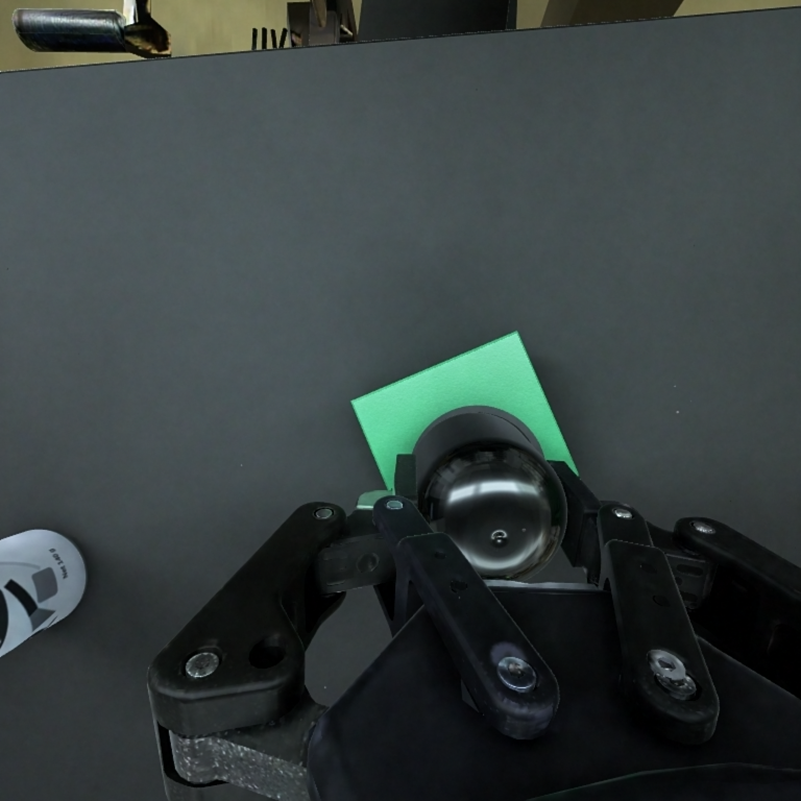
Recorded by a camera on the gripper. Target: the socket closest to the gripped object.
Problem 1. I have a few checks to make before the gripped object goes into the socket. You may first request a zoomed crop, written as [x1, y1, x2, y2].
[340, 380, 600, 640]
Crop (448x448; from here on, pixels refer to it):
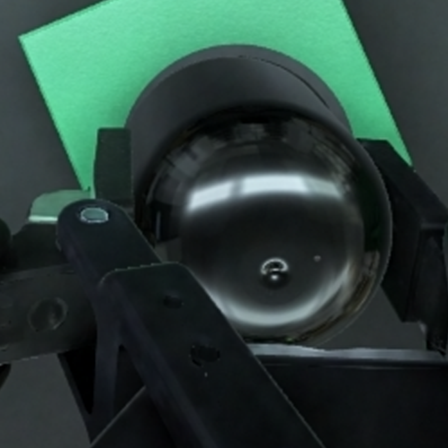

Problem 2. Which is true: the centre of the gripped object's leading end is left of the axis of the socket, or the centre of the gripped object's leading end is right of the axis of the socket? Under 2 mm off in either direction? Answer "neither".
left

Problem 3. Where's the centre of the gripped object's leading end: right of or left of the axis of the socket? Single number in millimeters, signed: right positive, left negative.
-3.1

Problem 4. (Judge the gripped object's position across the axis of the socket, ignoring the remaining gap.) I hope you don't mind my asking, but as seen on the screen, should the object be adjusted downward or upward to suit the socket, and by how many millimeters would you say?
Downward, 1.3 mm

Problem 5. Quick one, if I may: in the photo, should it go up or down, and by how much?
Down, 1.3 mm

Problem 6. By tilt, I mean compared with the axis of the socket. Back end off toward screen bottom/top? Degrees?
Toward screen bottom, 13°

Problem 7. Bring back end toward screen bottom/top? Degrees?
Toward screen top, 13°

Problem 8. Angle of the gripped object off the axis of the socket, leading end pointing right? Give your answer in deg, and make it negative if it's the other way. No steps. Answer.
-1
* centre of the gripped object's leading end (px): [227, 160]
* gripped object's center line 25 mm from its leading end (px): [246, 204]
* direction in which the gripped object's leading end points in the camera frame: [0.01, -0.21, 0.98]
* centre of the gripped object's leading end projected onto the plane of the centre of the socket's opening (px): [224, 156]
